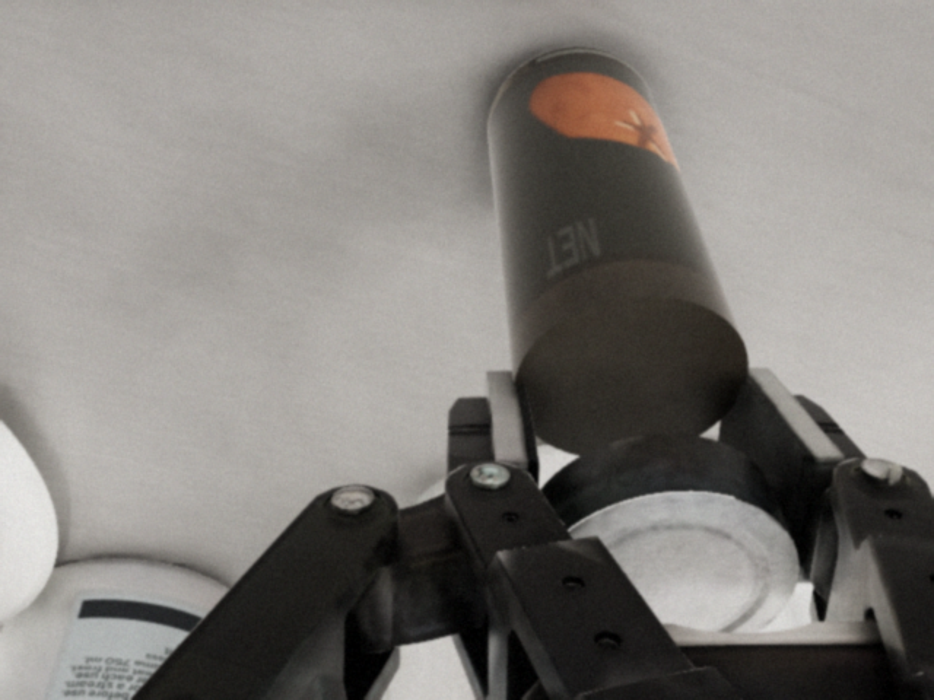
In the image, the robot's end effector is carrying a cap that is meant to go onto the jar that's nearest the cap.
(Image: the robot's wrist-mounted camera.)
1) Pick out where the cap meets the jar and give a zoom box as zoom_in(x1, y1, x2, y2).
zoom_in(350, 190, 860, 700)
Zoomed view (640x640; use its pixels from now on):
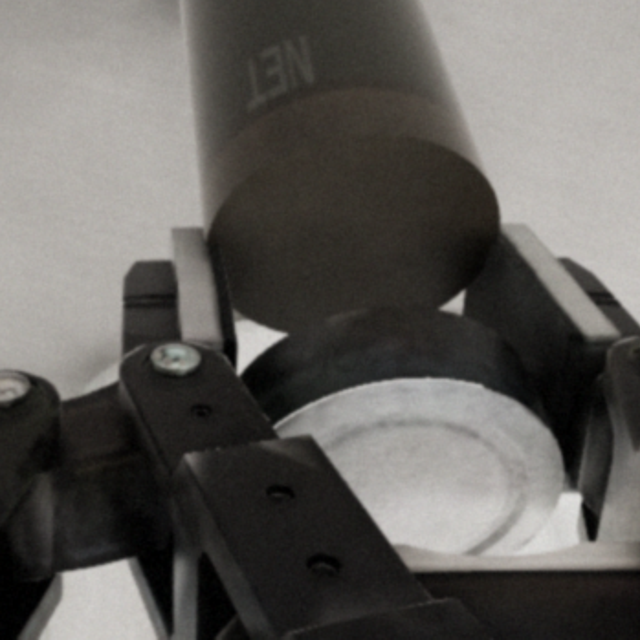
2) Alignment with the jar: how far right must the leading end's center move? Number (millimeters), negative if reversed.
+2.1
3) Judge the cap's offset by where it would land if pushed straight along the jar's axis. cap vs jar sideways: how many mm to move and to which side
2.1 mm, right
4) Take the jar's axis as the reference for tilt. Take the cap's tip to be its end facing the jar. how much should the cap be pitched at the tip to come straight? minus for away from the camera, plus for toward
+7°
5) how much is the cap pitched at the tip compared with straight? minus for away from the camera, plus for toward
-7°
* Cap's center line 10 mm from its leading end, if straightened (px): (388, 489)
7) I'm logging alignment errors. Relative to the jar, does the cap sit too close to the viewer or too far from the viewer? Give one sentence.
It sits too far from the viewer.
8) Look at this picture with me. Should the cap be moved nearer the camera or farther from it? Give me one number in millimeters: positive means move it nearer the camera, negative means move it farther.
+9.7 mm
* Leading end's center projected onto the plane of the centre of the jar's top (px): (346, 293)
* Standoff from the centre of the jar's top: 22.2 mm
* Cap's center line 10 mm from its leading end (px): (390, 483)
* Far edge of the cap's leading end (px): (396, 515)
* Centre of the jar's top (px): (351, 245)
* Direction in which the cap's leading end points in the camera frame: [-0.04, -0.60, 0.80]
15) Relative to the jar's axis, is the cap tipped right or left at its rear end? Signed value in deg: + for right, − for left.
+2
